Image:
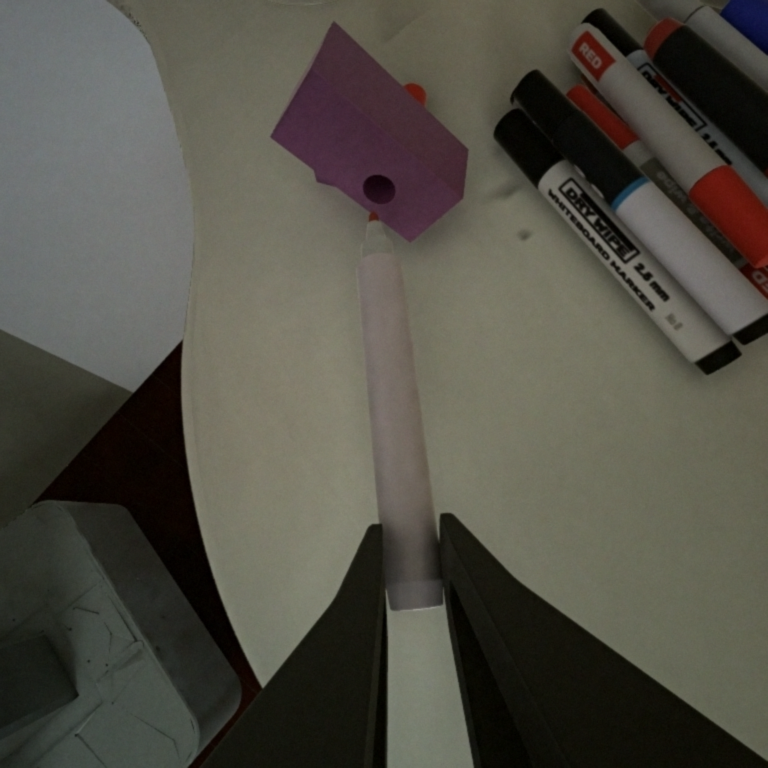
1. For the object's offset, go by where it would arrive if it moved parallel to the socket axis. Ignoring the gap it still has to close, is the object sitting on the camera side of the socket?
Yes
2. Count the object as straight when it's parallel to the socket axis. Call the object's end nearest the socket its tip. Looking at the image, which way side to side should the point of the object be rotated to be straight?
Right
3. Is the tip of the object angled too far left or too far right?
Too far left
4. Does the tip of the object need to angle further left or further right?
Further right
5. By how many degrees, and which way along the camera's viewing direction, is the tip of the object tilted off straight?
4° toward the camera
